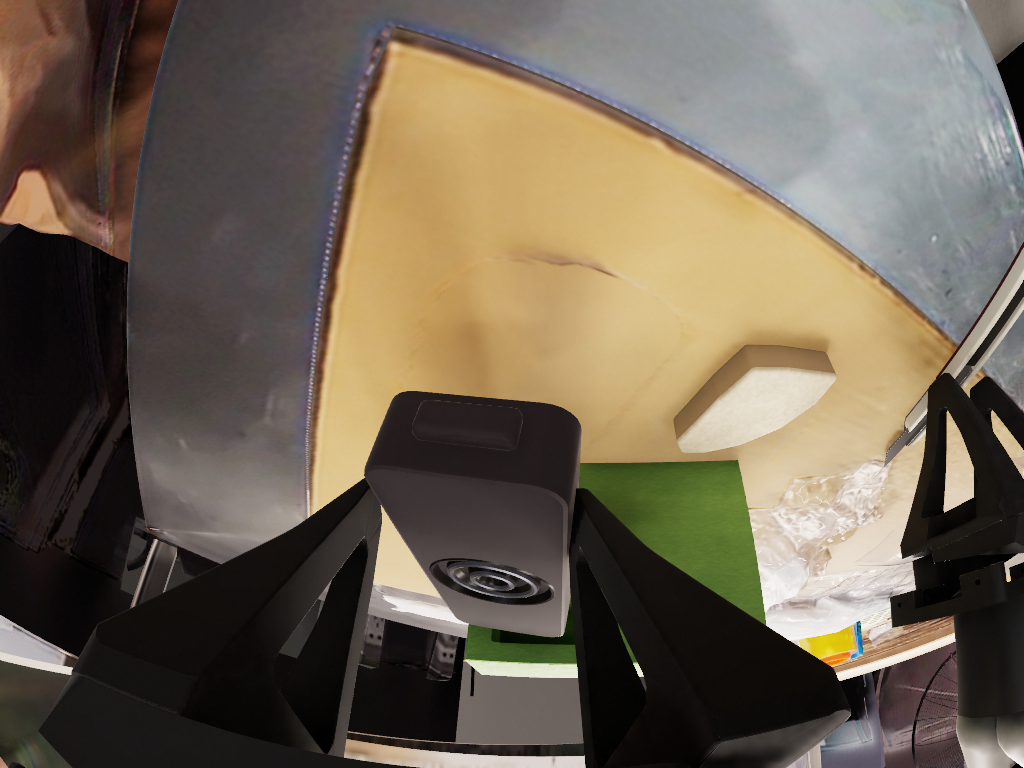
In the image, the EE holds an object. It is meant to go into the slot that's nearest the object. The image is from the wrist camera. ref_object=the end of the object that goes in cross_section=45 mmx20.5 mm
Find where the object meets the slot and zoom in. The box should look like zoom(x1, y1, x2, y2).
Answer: zoom(330, 310, 690, 670)
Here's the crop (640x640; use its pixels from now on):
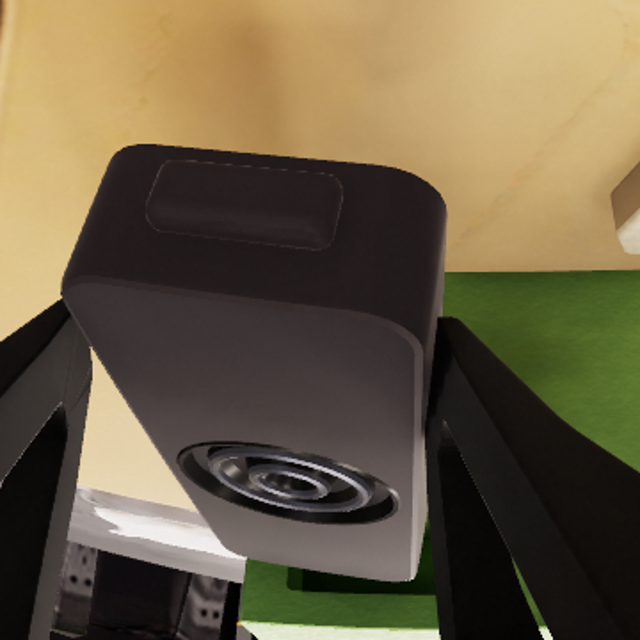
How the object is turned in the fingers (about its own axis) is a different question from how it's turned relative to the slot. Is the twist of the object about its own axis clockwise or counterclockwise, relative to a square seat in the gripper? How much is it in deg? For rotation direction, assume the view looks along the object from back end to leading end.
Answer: 10 degrees clockwise
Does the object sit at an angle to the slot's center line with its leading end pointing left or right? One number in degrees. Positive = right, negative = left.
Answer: 1
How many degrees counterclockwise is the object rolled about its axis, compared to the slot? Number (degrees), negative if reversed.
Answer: -7
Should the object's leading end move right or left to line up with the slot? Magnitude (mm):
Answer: 13 mm right
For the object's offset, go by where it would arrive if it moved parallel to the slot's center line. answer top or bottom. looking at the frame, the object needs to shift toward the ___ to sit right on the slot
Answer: bottom
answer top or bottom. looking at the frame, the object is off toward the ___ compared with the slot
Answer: top
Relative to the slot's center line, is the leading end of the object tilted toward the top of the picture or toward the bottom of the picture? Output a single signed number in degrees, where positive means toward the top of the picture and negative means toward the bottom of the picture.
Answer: -1
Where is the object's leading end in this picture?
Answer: (328, 533)
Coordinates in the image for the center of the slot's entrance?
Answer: (386, 550)
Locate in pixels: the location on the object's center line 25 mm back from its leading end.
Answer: (318, 502)
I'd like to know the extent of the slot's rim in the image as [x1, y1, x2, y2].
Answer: [284, 504, 483, 594]
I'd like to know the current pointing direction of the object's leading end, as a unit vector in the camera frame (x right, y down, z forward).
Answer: [0.09, 0.66, 0.74]
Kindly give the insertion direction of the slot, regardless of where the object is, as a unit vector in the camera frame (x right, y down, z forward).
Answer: [0.07, 0.65, 0.76]
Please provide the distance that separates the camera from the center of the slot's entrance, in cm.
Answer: 21.5 cm
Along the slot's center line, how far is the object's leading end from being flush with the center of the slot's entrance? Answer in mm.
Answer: Can't tell exactly from nearly end-on: roughly 0 to 19 mm. A look from the side would settle it.
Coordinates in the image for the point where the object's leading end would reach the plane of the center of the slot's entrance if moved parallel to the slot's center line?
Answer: (329, 536)
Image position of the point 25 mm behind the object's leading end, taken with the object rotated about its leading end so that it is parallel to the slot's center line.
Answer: (319, 504)
